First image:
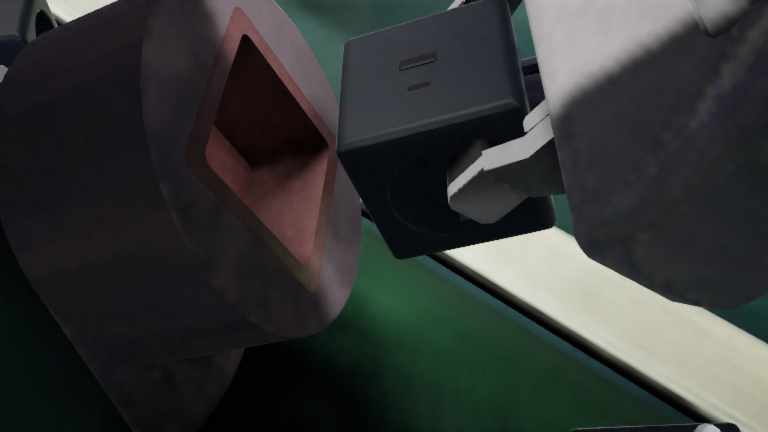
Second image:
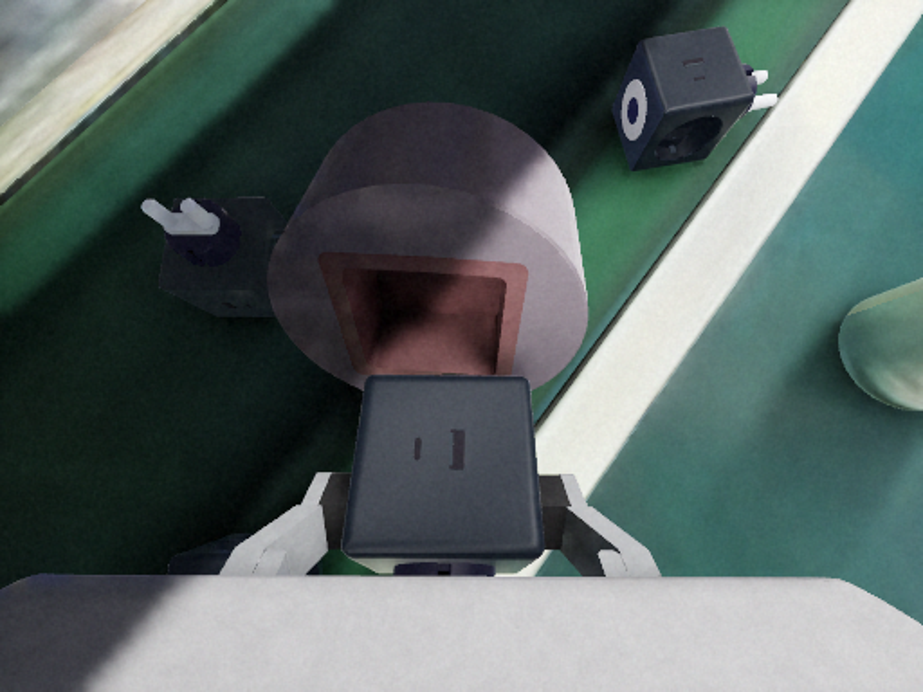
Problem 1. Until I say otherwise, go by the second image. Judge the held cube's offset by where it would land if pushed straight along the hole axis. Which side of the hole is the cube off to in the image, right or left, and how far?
Right, 12.9 mm
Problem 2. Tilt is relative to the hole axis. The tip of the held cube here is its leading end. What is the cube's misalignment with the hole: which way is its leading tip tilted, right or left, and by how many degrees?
Left, 5 degrees
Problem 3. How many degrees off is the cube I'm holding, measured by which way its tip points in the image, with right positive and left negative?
-5°
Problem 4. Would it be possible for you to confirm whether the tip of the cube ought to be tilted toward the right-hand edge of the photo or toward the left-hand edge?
It ought to be tilted toward the right-hand edge.
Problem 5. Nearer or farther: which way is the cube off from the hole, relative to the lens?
Farther
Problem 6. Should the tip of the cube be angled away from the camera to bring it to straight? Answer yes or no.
yes
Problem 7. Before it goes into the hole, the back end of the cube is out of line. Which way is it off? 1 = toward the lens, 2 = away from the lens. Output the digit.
2
